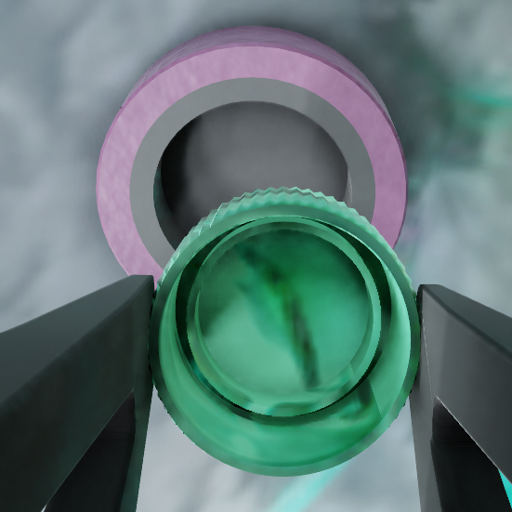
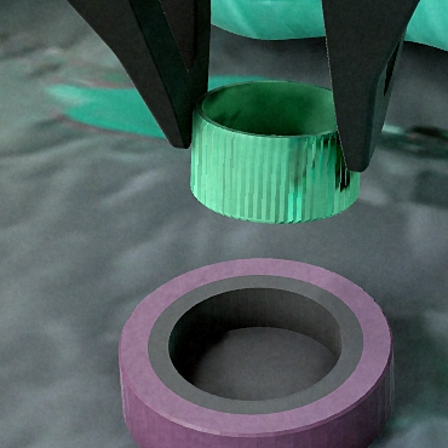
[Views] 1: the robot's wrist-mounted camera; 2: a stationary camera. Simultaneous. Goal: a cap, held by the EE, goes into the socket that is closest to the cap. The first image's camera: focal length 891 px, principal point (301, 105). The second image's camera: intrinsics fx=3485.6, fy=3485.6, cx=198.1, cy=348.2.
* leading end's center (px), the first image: (283, 305)
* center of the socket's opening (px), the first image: (253, 196)
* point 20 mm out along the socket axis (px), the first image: (249, 247)
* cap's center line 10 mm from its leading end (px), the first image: (284, 325)
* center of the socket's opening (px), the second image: (255, 343)
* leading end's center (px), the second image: (274, 193)
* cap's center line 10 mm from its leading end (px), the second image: (276, 143)
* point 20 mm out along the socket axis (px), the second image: (251, 263)
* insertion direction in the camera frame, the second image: [0.05, 0.76, 0.65]
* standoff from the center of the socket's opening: 37.5 mm
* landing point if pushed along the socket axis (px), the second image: (280, 346)
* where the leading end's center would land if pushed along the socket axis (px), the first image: (282, 196)
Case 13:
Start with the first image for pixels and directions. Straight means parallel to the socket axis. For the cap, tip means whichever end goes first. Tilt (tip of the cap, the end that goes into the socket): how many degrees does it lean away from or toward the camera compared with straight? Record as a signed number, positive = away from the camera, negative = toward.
16°
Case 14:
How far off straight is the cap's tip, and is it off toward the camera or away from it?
16°, away from the camera
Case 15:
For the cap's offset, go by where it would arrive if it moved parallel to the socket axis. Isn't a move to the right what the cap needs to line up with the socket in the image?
No
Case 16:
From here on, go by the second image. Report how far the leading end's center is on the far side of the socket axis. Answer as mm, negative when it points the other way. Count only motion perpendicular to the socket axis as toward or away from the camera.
-1.2
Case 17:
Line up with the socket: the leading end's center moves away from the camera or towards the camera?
away
